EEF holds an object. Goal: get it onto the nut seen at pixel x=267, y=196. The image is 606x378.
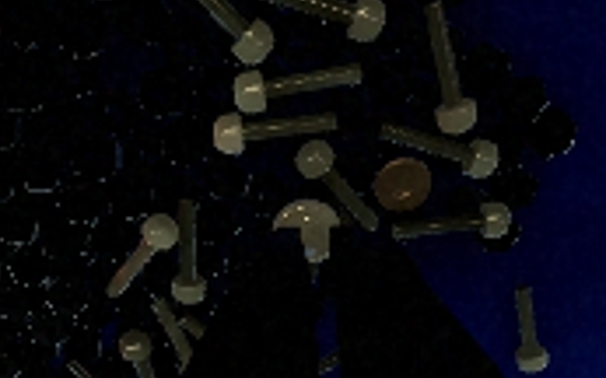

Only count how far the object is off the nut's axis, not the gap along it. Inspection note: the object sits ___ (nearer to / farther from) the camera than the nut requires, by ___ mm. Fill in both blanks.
Farther from, 3.6 mm

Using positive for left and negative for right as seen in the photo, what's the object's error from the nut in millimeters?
-5.8 mm
